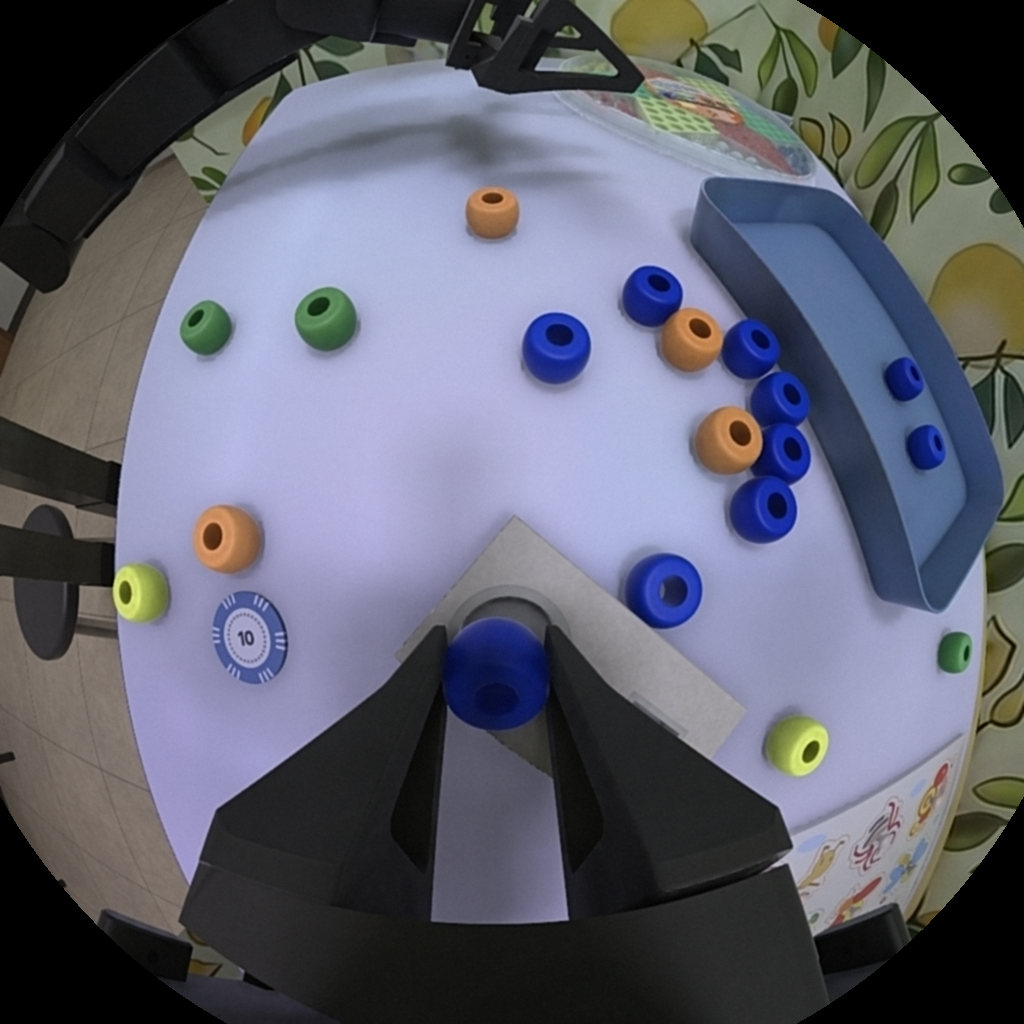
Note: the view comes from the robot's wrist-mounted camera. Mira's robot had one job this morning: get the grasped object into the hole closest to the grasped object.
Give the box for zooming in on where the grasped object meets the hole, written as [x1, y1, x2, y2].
[400, 560, 610, 770]
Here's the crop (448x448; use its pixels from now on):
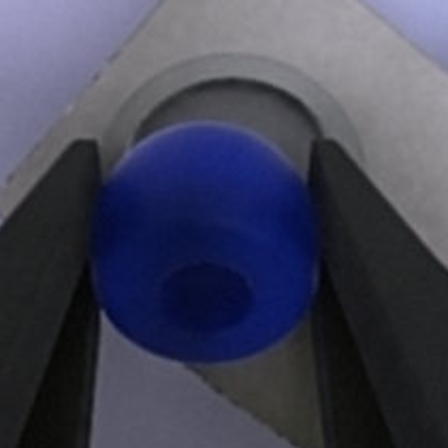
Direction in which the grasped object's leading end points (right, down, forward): [-0.04, -0.26, 0.97]
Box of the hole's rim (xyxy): [119, 77, 343, 294]
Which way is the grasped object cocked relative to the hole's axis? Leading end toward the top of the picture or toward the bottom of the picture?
Up
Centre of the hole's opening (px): (231, 188)
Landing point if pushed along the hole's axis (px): (205, 181)
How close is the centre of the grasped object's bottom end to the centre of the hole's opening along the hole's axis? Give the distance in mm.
Can't tell exactly when looking along the axis: probably 10 to 24 mm. A look from the side would settle it.
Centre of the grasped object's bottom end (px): (204, 195)
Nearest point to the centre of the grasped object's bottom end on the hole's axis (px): (234, 203)
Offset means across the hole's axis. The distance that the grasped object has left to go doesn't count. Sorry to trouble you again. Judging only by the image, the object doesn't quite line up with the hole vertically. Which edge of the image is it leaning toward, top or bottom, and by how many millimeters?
Top, 1.1 mm
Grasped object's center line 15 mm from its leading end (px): (205, 265)
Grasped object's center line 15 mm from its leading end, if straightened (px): (204, 217)
